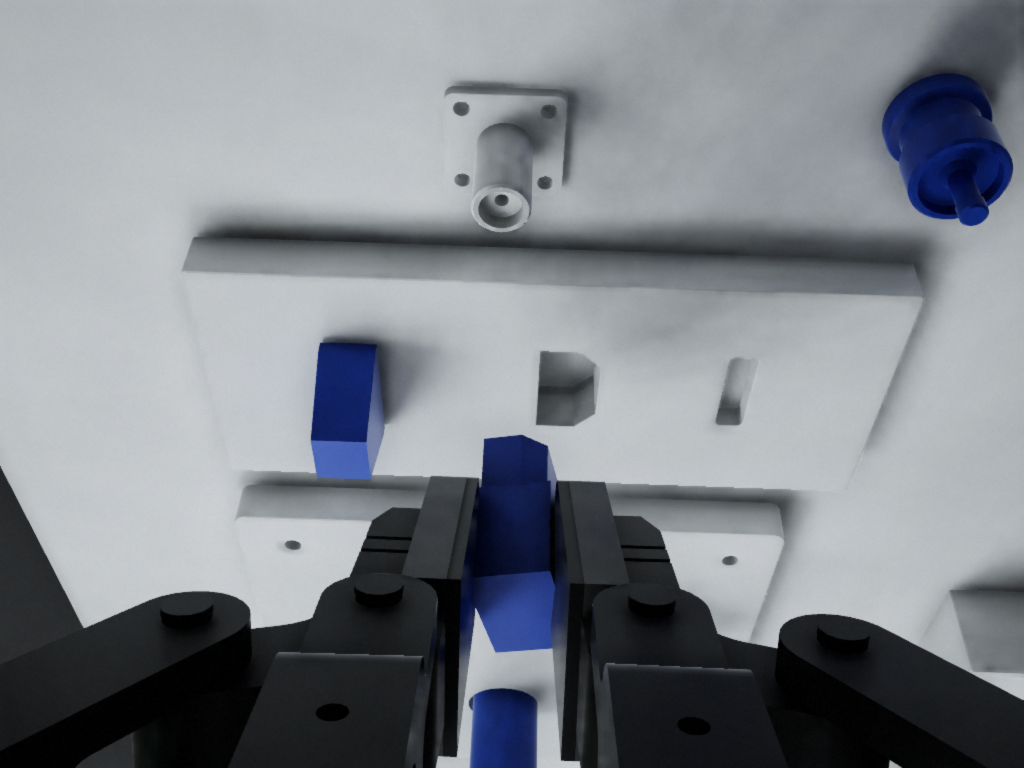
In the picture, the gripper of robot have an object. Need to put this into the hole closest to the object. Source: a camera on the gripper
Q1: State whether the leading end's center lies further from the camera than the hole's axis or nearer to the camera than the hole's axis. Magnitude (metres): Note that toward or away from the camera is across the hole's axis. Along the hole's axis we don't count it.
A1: Nearer, 0.0041 m
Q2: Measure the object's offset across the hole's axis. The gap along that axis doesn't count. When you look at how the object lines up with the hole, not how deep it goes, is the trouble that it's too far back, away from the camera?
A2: No
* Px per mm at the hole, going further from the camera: 3.9
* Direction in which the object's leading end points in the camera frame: [0.03, -0.74, 0.67]
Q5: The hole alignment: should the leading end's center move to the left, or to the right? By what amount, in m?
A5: Right, 0.0070 m
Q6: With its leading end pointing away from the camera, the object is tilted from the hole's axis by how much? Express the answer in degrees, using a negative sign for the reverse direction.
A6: -1
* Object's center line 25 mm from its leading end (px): (521, 611)
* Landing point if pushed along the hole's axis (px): (527, 374)
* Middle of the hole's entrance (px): (568, 391)
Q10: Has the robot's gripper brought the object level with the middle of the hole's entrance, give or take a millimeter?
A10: No
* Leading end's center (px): (524, 470)
